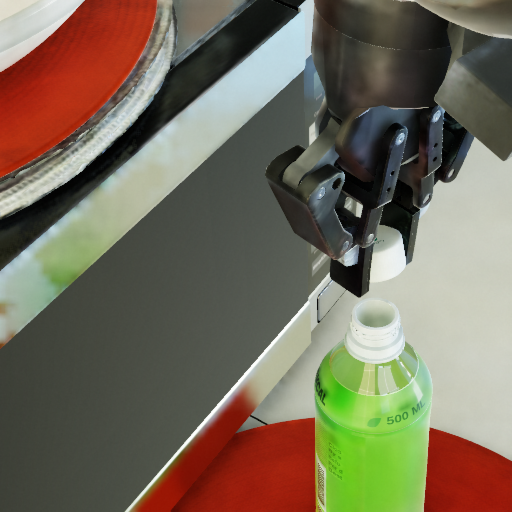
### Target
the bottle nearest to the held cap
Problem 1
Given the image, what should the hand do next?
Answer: Tilt the held cap's upper end 9 deg right and 11 deg closer to the camera, pivoting on its leading end. Then slide it straight on.
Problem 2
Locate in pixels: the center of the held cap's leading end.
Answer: (376, 267)
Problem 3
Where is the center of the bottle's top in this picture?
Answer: (375, 313)
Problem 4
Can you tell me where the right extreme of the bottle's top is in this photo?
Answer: (399, 314)
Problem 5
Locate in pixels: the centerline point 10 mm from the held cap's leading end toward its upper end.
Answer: (374, 251)
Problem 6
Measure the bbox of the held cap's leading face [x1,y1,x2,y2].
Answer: [347, 252, 406, 283]
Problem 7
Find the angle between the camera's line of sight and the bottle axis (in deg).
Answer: 46
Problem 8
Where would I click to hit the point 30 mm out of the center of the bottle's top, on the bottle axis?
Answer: (376, 271)
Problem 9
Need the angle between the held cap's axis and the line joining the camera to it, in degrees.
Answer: 59
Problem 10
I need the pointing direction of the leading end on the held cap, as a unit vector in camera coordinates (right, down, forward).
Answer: [0.19, 0.85, 0.49]
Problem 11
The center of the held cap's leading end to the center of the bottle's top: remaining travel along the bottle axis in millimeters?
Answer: 33 mm
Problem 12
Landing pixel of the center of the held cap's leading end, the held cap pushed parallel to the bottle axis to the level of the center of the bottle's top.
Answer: (375, 313)
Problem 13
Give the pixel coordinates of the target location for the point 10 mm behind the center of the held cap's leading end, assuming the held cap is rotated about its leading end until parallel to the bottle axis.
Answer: (377, 253)
